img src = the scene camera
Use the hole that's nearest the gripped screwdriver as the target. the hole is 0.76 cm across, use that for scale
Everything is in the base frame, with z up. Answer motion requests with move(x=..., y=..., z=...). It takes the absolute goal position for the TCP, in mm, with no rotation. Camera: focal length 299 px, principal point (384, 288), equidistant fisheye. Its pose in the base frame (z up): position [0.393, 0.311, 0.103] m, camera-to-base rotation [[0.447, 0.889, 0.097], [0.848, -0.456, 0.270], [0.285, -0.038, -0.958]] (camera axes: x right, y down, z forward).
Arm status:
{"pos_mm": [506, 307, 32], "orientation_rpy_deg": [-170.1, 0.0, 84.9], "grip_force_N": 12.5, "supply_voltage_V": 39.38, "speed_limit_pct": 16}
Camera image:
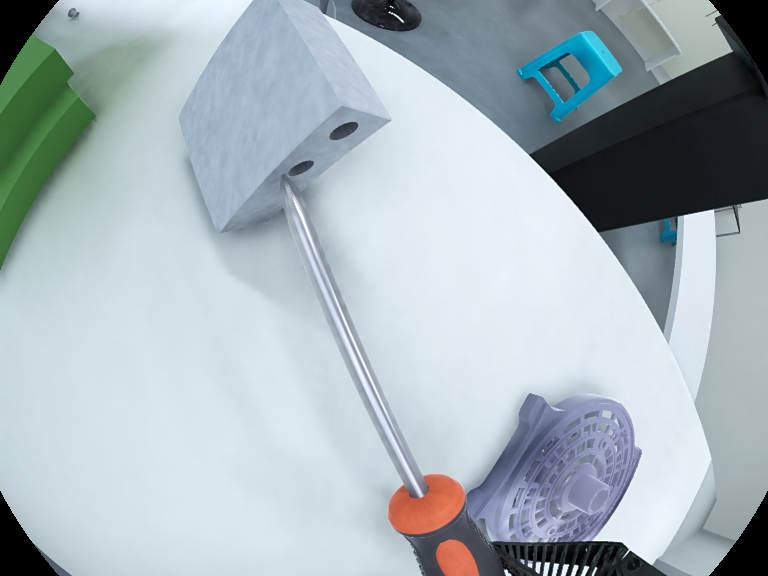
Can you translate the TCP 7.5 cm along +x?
move(x=581, y=307, z=32)
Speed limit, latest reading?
16%
